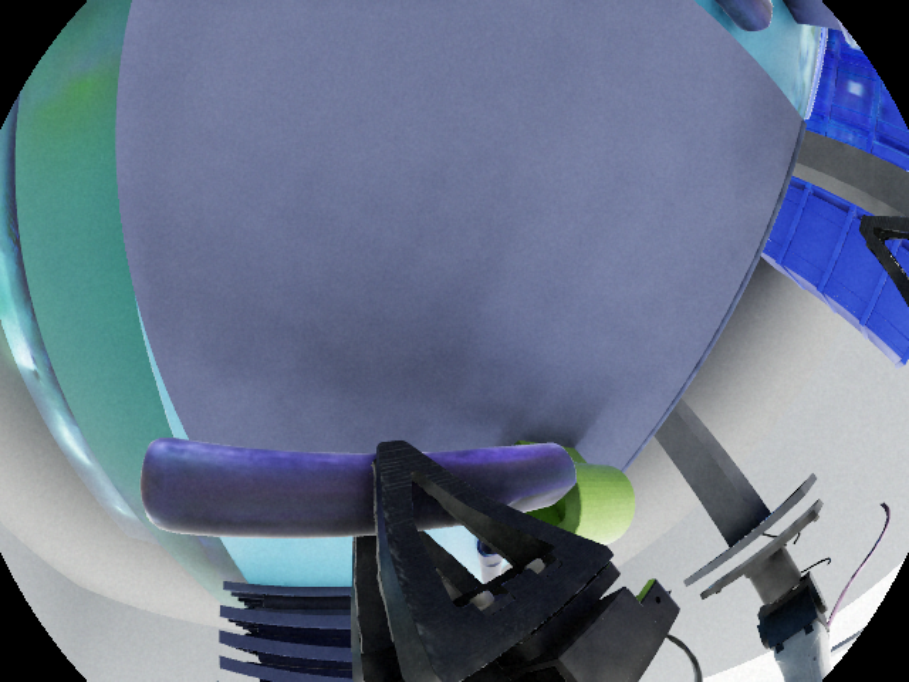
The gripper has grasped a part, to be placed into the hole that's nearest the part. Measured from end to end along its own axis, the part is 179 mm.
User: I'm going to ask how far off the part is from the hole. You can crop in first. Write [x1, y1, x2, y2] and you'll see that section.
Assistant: [310, 320, 630, 640]
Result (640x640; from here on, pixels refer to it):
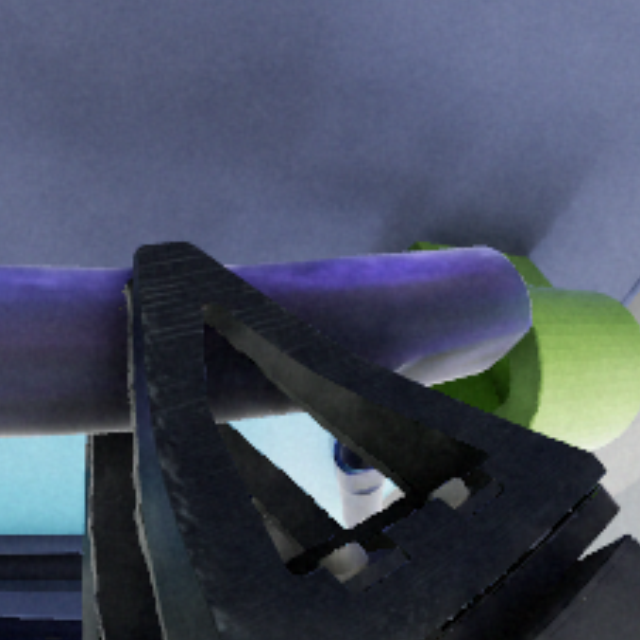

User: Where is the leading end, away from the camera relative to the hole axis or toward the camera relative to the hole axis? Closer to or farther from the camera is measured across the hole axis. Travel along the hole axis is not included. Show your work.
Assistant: Leading end at (484, 309), hole at (463, 377)
Gap along the axis ≈ 4.4 mm
Pushed straight in, it lands at (495, 309)
Its miss has a component of 28.4 px toward the camera
Scale that way ≈ 2.7 px/mm
Offset = 28.4 / 2.7 = 10.5 mm
Final answer: toward

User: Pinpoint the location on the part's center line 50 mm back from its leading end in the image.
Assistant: (330, 333)

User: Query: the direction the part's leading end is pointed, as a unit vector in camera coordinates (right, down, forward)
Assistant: [0.85, 0.13, 0.51]

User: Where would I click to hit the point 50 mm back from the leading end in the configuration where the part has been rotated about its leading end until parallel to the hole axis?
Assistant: (332, 296)
